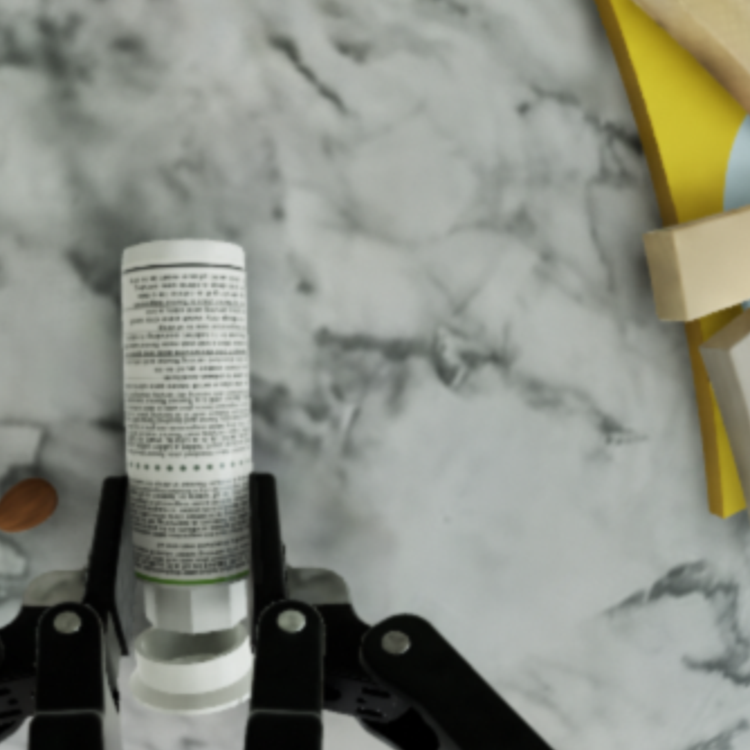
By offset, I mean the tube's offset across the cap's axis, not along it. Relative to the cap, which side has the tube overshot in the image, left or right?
Right
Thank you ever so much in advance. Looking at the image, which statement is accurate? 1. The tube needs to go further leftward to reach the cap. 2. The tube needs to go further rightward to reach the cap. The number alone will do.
1
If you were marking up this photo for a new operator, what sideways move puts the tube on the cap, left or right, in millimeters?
Left, 2 mm
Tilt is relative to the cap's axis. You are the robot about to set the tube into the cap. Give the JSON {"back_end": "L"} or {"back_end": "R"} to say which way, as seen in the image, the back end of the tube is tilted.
{"back_end": "R"}
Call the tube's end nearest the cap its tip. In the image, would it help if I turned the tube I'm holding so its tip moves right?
Yes
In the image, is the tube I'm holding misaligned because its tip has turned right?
No
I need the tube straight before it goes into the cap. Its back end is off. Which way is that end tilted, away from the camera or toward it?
Away from the camera.
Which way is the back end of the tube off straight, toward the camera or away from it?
Away from the camera, by 4°.
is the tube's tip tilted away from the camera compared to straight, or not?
no
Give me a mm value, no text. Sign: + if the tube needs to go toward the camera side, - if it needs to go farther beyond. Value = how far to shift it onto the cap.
-9
